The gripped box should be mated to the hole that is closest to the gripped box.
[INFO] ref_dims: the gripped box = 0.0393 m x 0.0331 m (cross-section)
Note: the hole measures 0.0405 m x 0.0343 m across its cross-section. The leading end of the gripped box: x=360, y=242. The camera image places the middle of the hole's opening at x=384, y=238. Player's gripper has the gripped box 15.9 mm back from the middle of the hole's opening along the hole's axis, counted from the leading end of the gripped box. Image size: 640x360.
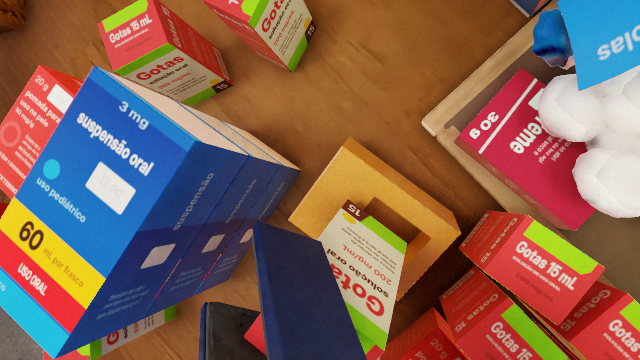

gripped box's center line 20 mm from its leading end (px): x=352, y=258
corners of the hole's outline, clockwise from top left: x=374, y=196, x=431, y=238, x=394, y=279, x=339, y=239
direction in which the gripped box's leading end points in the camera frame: [0.29, -0.25, 0.92]
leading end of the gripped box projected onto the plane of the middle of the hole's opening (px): x=362, y=231
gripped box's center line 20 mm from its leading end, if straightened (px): x=356, y=258
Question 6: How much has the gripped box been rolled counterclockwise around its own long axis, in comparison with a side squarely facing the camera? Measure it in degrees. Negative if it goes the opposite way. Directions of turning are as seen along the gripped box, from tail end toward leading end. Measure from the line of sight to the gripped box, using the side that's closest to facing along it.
-11
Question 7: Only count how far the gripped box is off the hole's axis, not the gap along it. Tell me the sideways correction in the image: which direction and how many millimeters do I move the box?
Right, 13 mm
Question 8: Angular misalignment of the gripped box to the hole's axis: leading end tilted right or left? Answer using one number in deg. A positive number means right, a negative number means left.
6
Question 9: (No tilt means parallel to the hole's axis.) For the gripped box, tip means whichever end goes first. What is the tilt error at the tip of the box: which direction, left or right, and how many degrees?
Right, 6°
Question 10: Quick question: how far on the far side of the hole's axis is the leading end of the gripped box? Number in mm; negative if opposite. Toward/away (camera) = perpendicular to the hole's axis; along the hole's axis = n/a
-2
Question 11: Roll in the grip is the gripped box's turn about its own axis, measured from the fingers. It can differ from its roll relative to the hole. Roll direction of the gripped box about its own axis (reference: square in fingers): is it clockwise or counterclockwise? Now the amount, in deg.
0°
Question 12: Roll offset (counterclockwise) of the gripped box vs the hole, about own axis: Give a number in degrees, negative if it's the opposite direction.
1
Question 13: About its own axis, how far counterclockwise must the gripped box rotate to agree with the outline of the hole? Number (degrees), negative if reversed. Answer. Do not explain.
-1
